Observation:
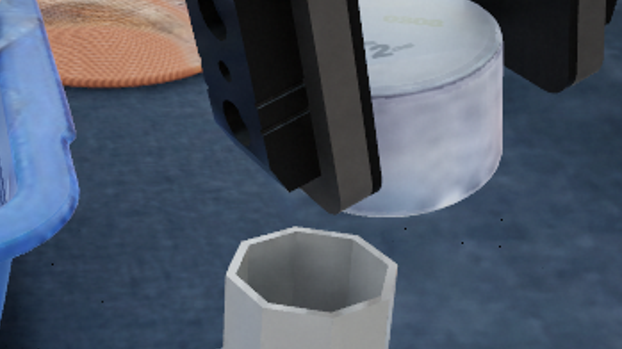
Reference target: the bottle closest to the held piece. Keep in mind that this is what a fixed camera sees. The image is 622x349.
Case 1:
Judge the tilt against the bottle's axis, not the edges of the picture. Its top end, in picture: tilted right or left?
left

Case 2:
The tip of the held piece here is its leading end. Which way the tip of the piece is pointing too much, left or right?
It points too much to the right.

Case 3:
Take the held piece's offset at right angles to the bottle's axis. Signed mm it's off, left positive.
-10.7 mm

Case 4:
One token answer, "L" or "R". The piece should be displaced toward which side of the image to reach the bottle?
L

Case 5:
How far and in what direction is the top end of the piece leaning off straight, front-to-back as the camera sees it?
8° toward the camera

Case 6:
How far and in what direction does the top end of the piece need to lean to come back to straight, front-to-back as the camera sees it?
8° away from the camera

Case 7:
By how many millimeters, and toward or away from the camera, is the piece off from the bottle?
6.4 mm away from the camera.

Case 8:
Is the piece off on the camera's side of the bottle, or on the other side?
the other side
